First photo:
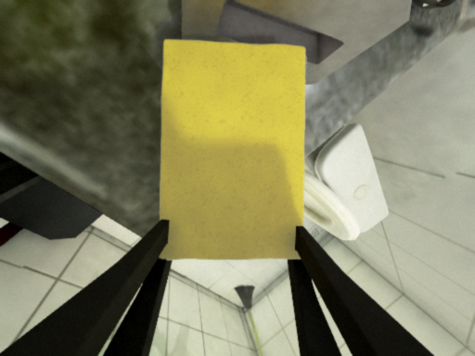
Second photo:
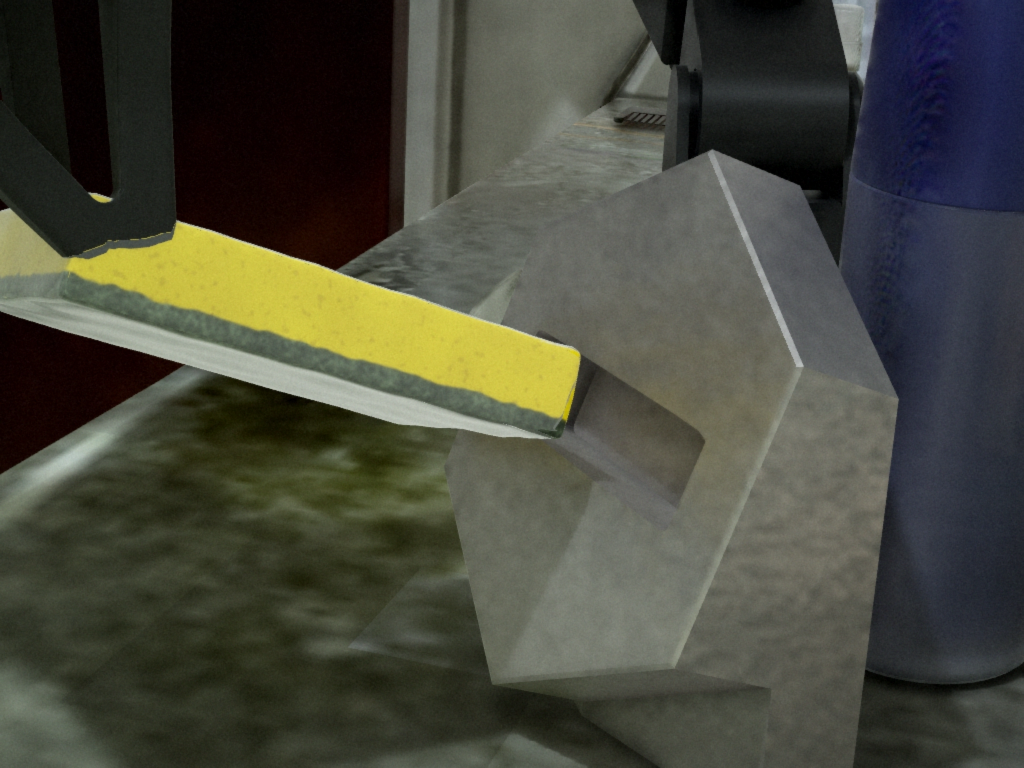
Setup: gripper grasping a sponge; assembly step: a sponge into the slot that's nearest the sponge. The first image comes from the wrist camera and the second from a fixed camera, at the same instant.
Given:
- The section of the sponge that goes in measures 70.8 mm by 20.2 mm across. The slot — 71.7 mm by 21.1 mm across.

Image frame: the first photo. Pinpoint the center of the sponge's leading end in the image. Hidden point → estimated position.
[235, 54]
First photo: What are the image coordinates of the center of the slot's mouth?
[282, 38]
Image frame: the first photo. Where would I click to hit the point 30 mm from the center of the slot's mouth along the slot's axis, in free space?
[281, 91]
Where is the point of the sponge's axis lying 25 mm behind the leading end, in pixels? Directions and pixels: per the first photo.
[234, 100]
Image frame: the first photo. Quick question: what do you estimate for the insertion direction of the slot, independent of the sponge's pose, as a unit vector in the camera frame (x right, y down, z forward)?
[0.01, -1.00, 0.00]
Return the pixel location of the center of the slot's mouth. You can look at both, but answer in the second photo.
[597, 423]
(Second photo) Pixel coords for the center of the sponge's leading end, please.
[487, 391]
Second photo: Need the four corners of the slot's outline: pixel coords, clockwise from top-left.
[538, 327], [708, 435], [666, 535], [504, 412]
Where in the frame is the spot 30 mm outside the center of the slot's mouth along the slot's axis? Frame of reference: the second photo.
[477, 388]
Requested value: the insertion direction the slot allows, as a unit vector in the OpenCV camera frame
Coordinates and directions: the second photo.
[0.82, 0.24, 0.52]
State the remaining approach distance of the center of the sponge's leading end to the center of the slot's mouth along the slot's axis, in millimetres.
12.1 mm
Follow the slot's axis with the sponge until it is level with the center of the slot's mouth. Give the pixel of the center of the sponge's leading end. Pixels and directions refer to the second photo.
[532, 404]
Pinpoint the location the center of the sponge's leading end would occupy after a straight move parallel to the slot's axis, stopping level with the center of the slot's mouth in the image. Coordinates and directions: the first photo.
[235, 32]
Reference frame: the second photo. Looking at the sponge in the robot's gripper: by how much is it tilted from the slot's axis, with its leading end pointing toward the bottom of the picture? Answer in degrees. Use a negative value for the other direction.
0
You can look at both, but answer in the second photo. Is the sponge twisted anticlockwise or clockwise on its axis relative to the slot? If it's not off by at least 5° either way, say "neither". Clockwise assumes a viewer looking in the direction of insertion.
Anticlockwise
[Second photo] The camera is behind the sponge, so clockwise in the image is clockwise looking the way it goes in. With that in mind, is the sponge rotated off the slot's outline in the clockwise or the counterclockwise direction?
It's rotated off in the counterclockwise direction.
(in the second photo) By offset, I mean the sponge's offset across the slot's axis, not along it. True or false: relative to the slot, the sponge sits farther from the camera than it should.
True
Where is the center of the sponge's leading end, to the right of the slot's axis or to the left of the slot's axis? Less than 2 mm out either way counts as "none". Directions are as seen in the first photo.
Left
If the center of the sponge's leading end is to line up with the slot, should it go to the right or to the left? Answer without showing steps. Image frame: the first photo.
Right
